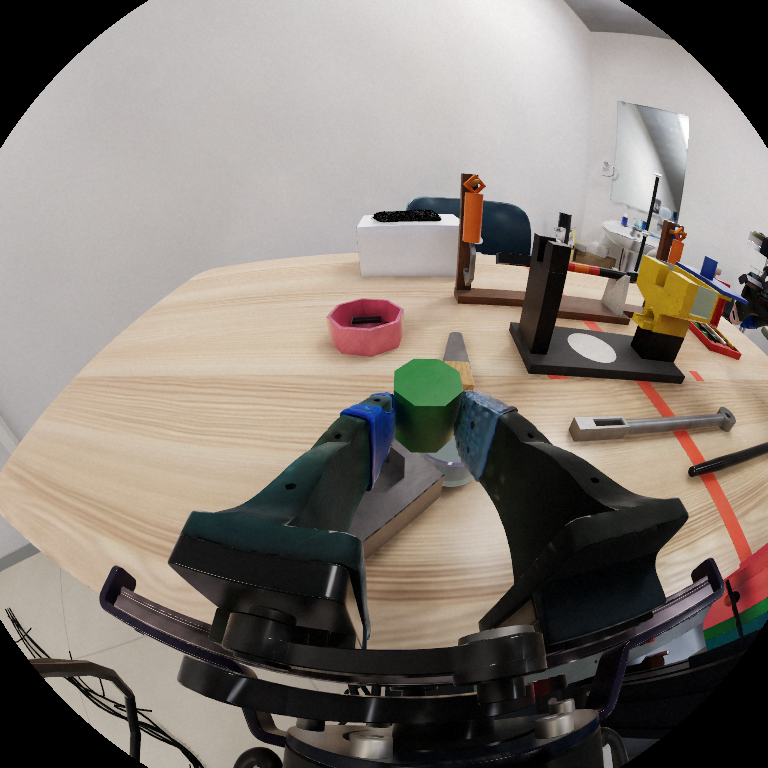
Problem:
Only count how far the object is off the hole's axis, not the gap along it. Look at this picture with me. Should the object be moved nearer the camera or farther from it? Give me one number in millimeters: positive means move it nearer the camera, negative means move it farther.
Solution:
-2.6 mm
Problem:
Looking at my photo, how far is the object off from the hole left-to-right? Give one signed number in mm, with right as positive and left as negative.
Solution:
+21.5 mm
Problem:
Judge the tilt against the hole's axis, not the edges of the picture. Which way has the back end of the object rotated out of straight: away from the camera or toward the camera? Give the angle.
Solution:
Toward the camera, 6°
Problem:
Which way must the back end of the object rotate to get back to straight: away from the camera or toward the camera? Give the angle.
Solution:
Away from the camera, 6°
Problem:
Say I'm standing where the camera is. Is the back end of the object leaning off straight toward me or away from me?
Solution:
Toward
